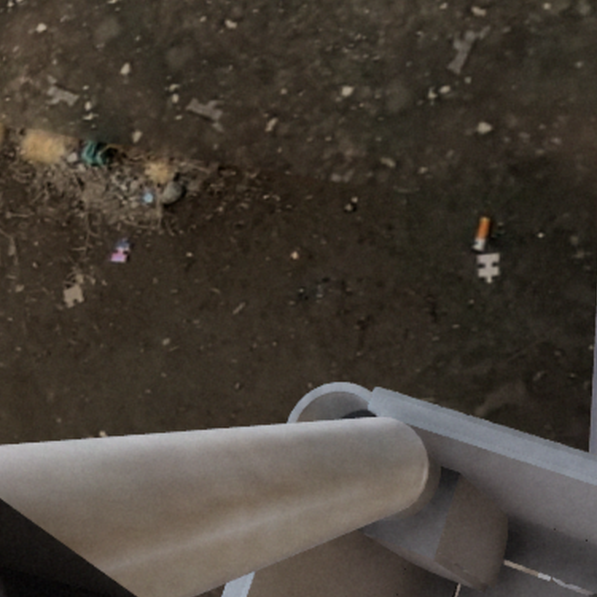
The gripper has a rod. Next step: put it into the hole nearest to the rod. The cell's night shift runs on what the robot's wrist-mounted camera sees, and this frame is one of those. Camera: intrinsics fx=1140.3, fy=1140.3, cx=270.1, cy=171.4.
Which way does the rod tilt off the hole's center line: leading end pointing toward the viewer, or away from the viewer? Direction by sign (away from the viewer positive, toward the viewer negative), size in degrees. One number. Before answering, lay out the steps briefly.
Leading end at (383, 464)
50 mm back along its center line: (273, 490)
If it were straight, that would be at (255, 399)
The difference has a component of 53.0 px toward the viewer
At about 8.15 px/mm, that's 53.0 / 8.15 = 6.5 mm
Its tail end leans asin(6.5 / 50) = 7° that way, so its leading end points away from the viewer
=> 7
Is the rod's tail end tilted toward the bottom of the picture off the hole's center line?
yes
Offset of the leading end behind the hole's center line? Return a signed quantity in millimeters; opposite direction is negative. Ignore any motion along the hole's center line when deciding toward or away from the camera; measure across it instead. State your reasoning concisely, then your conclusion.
Leading end at (383, 464), hole at (336, 439)
Gap along the axis ≈ 2.8 mm
Pushed straight in, it lands at (388, 467)
Its miss has a component of 58.7 px toward the viewer
Scale that way ≈ 6.14 px/mm
Offset = 58.7 / 6.14 = 9.6 mm
=> -9.6
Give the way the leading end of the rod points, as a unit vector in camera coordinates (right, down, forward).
[0.33, 0.18, 0.93]
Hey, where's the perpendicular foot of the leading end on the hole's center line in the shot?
(331, 436)
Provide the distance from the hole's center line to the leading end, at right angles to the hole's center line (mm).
9.6 mm
